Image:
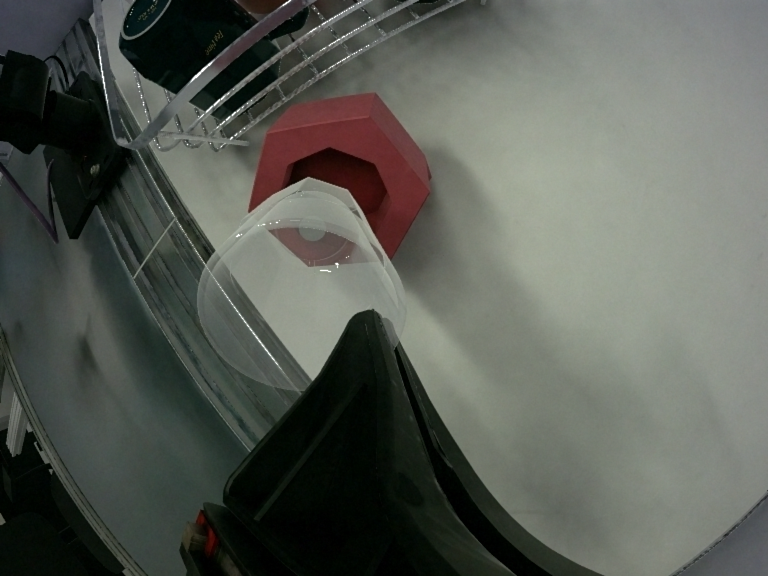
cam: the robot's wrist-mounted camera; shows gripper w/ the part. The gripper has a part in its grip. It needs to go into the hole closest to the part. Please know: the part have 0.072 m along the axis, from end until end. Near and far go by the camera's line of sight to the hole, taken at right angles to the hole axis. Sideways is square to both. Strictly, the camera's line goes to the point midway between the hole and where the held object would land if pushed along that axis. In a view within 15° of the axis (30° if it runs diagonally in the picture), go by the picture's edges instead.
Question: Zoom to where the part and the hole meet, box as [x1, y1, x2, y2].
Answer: [100, 70, 490, 460]
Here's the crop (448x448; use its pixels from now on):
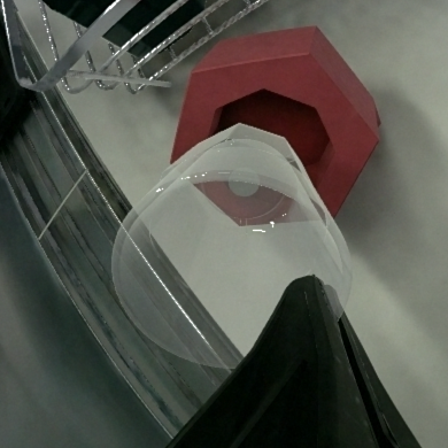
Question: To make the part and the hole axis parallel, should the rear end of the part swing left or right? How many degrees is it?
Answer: 4.2 degrees left
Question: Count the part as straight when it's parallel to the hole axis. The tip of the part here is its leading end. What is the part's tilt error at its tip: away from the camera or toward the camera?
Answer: The tip is off by 13.5° away from the camera.
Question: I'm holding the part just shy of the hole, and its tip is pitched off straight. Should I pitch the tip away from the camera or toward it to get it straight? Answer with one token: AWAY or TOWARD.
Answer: TOWARD
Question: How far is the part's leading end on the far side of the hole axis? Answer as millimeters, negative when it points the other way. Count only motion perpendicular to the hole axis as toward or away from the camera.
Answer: 9.8
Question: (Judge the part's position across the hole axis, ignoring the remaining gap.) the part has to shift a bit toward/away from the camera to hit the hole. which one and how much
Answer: toward, 9.8 mm
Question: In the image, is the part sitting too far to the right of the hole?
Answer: No
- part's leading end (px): (244, 179)
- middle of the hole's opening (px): (268, 150)
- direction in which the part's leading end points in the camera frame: [-0.11, -0.54, 0.83]
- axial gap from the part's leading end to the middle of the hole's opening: 10.6 mm
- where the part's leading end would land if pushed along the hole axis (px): (249, 165)
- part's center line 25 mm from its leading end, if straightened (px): (231, 218)
